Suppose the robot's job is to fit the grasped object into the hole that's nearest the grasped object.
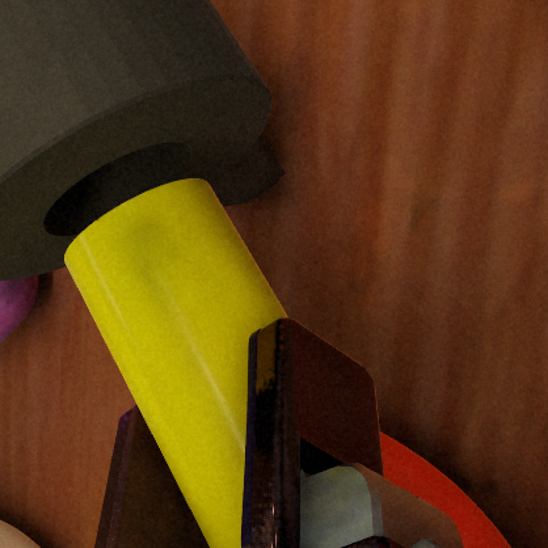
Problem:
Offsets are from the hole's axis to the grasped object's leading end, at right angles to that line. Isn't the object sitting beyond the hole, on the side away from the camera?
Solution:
No
